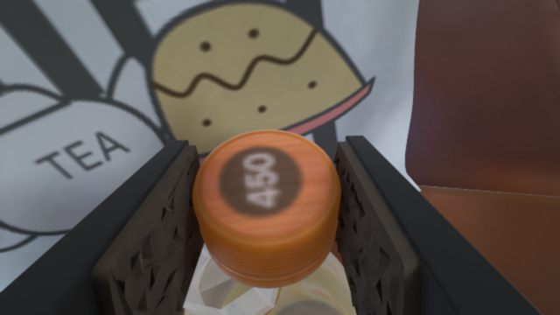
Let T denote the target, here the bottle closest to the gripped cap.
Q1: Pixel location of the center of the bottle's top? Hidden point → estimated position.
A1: [219, 260]
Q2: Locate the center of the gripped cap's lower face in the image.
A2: [270, 224]
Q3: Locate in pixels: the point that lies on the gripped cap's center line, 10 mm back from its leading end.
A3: [268, 202]
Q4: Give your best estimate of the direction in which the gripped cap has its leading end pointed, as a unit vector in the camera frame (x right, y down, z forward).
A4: [0.02, 0.64, 0.76]
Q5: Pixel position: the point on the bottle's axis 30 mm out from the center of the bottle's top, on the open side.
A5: [162, 200]
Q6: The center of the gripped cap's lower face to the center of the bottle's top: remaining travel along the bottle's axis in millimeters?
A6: 4.0 mm
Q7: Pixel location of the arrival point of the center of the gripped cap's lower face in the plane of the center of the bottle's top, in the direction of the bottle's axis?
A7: [273, 231]
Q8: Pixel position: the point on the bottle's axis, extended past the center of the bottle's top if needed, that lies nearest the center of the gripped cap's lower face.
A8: [213, 254]
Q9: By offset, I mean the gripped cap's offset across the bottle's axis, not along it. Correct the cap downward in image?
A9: Yes
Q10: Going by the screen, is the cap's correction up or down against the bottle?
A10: The correction is down on the screen.
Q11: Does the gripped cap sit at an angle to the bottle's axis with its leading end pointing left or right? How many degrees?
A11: 11 degrees left
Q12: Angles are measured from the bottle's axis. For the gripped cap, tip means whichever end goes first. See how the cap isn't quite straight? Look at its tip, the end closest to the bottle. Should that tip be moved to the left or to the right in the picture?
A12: Right
